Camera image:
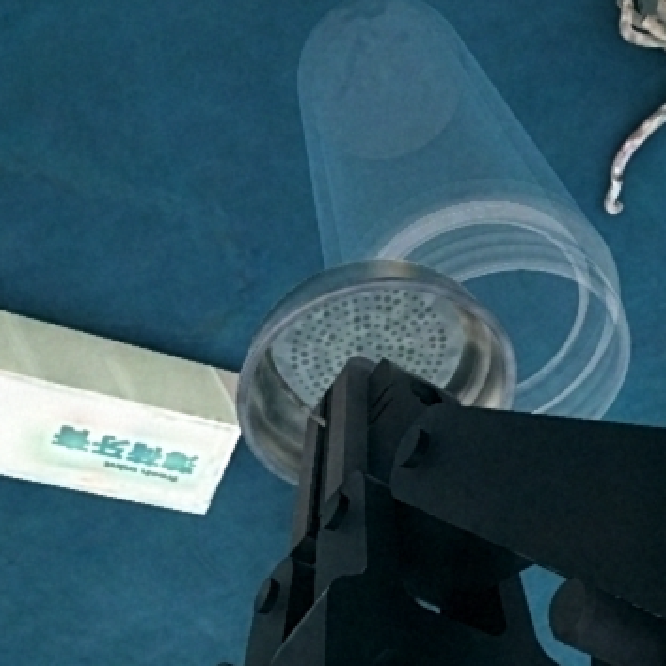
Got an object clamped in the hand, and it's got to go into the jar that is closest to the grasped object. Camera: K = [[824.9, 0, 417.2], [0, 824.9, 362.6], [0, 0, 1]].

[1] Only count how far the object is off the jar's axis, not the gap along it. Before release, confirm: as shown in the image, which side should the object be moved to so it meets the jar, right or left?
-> Right
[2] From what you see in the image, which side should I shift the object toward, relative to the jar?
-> The right
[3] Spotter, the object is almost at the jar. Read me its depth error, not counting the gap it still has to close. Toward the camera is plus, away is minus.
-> +19.8 mm
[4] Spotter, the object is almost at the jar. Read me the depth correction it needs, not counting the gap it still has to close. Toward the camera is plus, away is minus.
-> -19.8 mm
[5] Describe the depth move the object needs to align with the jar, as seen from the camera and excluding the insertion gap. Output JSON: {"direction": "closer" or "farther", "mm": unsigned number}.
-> {"direction": "farther", "mm": 19.8}
